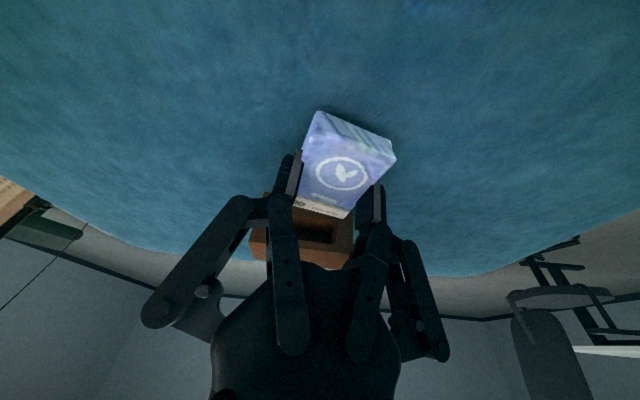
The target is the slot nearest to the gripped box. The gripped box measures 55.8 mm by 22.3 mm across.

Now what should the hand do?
Tilt the gripped box's tail end 12° left, pivoting on its leading end. Shift the gripped box 3.7 mm left and 8.2 mm to the near side. Then push it straight in.
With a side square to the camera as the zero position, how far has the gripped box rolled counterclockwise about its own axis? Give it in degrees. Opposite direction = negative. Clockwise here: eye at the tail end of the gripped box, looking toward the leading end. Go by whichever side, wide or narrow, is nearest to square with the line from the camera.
19
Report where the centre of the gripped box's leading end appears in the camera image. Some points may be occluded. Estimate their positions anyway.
[315, 202]
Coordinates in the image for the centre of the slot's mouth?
[307, 228]
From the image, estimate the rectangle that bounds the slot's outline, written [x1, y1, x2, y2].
[277, 214, 336, 244]
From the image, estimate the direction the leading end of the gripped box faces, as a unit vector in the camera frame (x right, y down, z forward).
[-0.34, 0.54, 0.77]
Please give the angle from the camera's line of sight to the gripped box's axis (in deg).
38
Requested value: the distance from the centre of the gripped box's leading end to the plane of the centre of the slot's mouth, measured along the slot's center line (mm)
34.4
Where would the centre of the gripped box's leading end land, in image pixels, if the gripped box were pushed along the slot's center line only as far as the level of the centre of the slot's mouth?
[311, 222]
